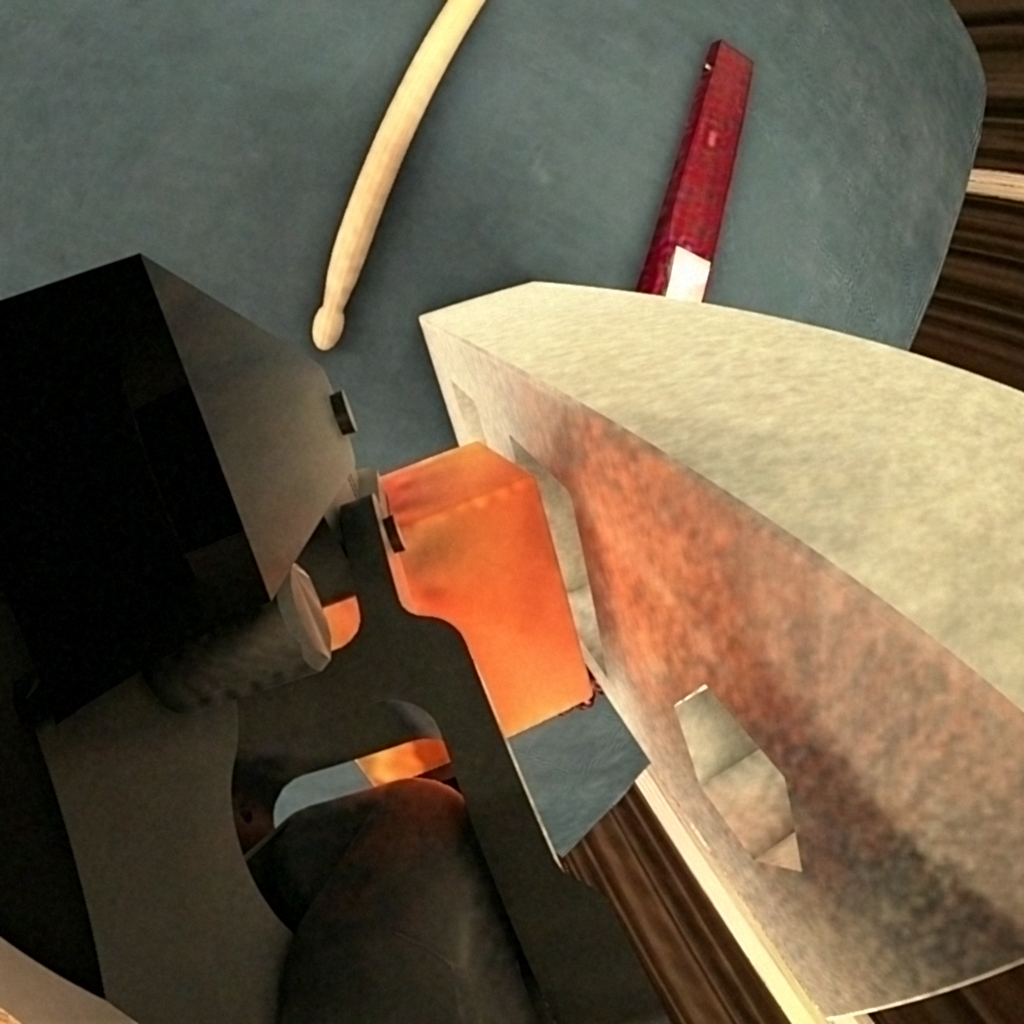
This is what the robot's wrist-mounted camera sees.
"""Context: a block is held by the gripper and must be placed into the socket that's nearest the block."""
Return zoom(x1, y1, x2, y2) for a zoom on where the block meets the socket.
zoom(290, 200, 800, 710)
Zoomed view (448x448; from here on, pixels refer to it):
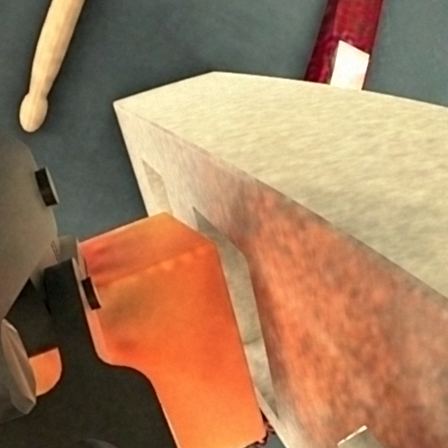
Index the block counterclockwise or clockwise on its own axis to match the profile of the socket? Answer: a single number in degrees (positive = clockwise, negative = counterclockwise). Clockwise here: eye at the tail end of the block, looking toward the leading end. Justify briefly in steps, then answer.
Across its leading end, its midline runs from (188, 222) to (240, 401)
Matched to the socket, that would run from (194, 225) to (235, 395)
So it's rolled about 7° counterclockwise
So: 7
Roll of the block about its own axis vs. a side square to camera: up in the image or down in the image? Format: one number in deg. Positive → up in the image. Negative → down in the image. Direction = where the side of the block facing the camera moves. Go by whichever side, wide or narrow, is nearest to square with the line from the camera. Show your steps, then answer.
Across its leading end, its midline runs from (188, 222) to (240, 401)
Square to the camera, that would run from (174, 225) to (261, 418)
So it's rolled about 31° down in the image
So: -31
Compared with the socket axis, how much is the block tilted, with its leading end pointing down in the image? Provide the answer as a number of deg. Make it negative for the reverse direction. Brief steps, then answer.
Leading end at (217, 322)
20 mm back along its center line: (149, 352)
If it were straight, that would be at (148, 350)
The difference has a component of 2.1 px down in the image
At about 3.82 px/mm, that's 2.1 / 3.82 = 0.5 mm
Its tail end leans asin(0.5 / 20) = 1° that way, so its leading end points up in the image
So: -1
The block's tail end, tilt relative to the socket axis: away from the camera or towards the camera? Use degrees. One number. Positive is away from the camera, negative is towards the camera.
-5
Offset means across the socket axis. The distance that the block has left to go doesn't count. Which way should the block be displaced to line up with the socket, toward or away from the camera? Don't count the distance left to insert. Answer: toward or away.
away
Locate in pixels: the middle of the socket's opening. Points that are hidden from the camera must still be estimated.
(237, 315)
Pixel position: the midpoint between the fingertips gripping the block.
(85, 369)
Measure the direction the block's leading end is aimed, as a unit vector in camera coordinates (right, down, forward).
[0.90, -0.38, 0.24]
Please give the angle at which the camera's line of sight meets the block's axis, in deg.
76°
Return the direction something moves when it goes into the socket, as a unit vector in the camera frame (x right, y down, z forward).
[0.92, -0.36, 0.16]
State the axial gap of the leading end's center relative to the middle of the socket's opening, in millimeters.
8.8 mm
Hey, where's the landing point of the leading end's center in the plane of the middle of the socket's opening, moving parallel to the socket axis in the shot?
(247, 309)
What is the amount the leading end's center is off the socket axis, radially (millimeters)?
15.0 mm
